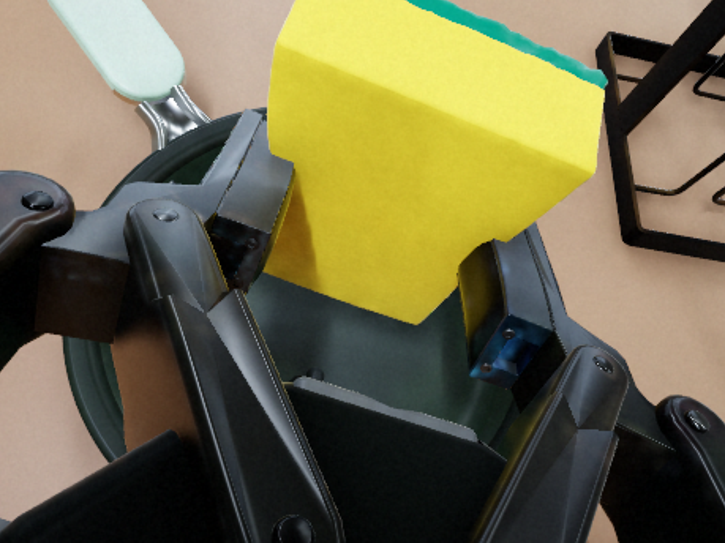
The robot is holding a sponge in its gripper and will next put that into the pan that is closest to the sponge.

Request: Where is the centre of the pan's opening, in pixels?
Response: (325, 290)
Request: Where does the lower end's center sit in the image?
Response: (345, 264)
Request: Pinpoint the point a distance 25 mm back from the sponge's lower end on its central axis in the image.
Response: (366, 232)
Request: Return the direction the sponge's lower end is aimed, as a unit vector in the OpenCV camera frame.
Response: [-0.30, 0.42, 0.85]
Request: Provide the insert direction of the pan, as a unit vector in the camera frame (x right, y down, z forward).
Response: [-0.19, 0.47, 0.86]
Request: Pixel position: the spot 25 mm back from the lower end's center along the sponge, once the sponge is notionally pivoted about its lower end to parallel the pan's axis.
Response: (357, 229)
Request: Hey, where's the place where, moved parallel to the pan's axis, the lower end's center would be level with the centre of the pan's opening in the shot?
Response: (344, 268)
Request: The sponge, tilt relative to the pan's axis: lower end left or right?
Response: Left
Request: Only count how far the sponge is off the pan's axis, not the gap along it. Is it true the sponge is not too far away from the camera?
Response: No
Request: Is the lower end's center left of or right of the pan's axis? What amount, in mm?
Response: 3.8 mm right
